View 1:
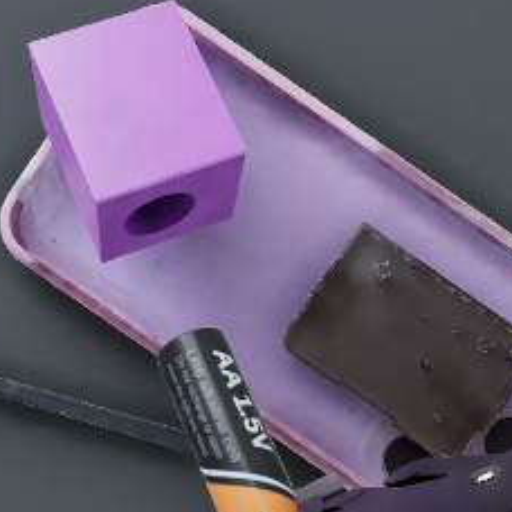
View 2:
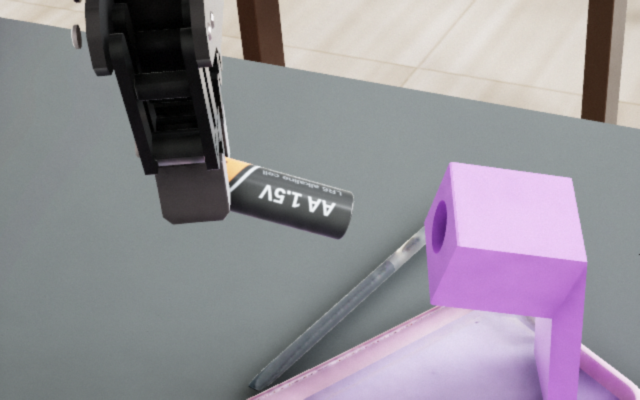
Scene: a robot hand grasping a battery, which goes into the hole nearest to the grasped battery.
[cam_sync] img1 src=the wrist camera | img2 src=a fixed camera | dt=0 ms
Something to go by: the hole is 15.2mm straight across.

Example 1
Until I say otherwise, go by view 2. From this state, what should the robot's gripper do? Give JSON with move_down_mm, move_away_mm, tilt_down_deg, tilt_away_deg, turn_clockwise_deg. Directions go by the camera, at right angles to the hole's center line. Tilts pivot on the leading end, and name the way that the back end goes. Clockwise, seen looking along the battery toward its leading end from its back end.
{"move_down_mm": -0.3, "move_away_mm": -6.6, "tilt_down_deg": 8, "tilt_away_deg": 6, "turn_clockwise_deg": 0}
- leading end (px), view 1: (189, 345)
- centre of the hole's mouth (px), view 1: (159, 214)
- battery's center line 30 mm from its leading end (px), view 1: (248, 484)
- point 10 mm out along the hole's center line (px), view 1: (179, 258)
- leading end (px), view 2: (346, 216)
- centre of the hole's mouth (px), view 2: (439, 226)
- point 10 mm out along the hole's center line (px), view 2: (404, 222)
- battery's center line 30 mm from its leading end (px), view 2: (245, 188)
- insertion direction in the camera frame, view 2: [0.98, 0.13, 0.15]
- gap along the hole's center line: 25.5 mm
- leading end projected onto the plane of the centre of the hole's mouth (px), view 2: (433, 227)
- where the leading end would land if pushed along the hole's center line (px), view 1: (140, 233)
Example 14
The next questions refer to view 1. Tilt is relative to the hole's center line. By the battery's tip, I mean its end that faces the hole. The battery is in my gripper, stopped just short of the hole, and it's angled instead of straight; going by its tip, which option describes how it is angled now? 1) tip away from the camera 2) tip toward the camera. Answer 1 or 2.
1
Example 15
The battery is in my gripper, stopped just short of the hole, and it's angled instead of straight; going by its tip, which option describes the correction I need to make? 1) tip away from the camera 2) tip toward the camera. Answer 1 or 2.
2
